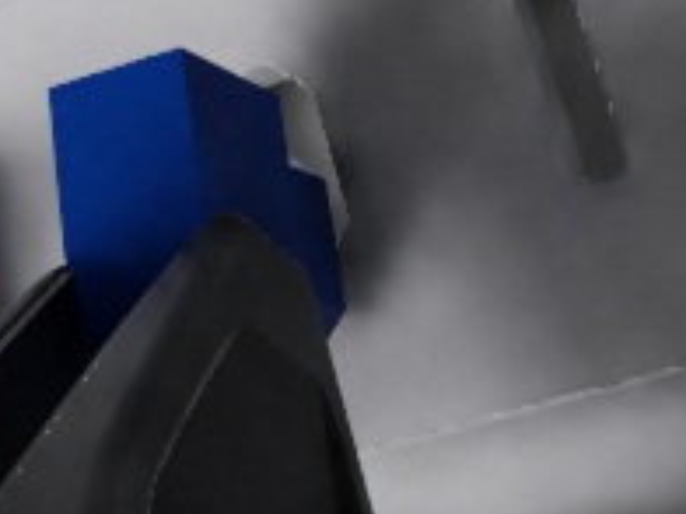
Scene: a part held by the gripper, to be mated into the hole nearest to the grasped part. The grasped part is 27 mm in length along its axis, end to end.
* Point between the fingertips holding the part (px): x=171, y=271
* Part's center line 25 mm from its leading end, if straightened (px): x=147, y=274
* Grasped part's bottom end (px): x=291, y=255
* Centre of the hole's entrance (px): x=279, y=171
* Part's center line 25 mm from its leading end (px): x=140, y=207
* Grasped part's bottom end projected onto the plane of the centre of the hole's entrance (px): x=303, y=253

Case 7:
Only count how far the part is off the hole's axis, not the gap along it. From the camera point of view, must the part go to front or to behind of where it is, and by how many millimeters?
To behind, 1.6 mm

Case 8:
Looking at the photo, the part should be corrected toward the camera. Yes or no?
No

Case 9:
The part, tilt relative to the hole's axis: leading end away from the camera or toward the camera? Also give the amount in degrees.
Toward, 1°
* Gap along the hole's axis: 2.4 mm

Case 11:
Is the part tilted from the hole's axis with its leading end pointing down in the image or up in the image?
Down

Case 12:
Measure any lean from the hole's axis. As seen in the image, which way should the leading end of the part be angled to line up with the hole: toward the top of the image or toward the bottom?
top
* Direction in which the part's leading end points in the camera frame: [0.46, 0.28, 0.84]
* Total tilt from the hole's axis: 11°
